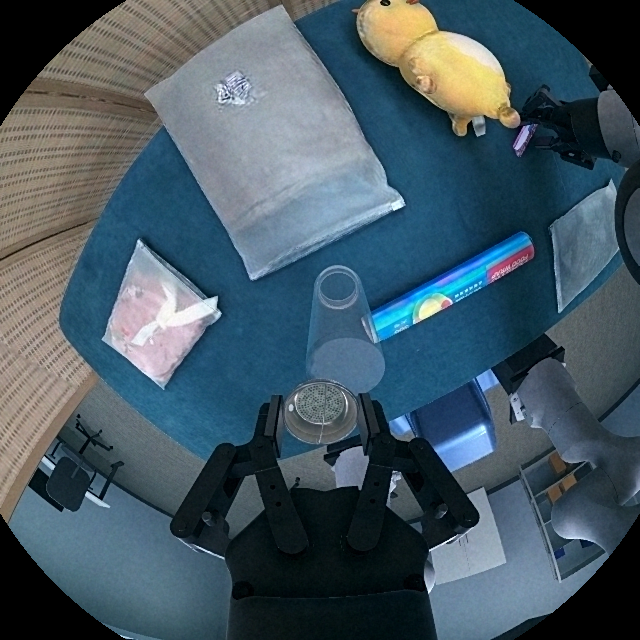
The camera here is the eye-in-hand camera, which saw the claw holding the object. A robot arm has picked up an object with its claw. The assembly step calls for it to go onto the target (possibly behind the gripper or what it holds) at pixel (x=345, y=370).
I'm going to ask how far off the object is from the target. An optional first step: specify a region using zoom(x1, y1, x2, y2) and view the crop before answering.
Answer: zoom(200, 310, 390, 500)
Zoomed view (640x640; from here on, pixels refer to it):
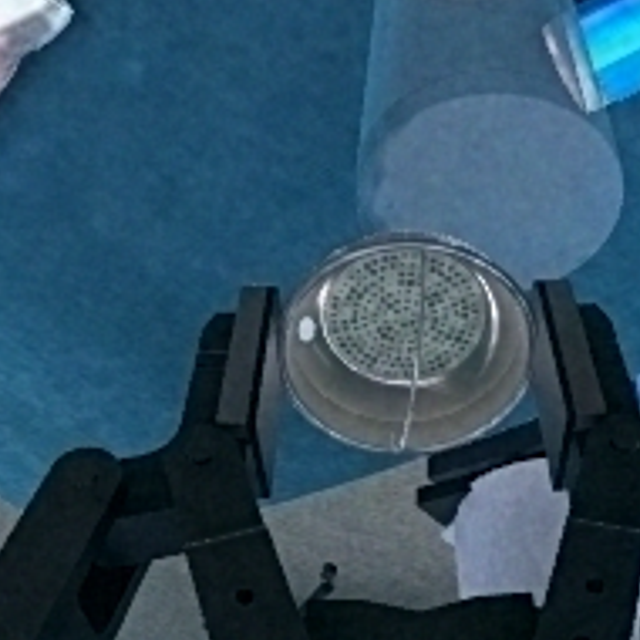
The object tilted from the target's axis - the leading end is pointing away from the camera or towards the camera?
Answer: away
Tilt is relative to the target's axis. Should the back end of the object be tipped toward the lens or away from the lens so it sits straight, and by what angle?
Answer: Away from the lens, 16°
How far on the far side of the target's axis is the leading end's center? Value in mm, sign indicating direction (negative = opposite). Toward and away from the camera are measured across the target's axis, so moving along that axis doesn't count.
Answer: -4
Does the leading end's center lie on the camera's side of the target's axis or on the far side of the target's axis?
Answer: camera's side
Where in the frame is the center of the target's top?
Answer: [490, 205]
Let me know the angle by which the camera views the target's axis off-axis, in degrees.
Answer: 41°
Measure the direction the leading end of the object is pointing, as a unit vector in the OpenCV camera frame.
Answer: [-0.03, -0.23, 0.97]
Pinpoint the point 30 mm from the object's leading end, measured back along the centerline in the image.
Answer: [410, 404]
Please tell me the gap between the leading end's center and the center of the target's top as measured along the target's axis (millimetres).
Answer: 39 mm
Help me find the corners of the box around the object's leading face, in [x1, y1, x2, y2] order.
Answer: [310, 233, 498, 390]
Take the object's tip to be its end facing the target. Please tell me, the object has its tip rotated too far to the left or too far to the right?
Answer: Too far to the left.
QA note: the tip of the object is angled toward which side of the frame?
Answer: Left
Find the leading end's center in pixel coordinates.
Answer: [405, 316]
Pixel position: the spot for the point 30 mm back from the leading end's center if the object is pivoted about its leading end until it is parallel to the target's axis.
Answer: [401, 435]
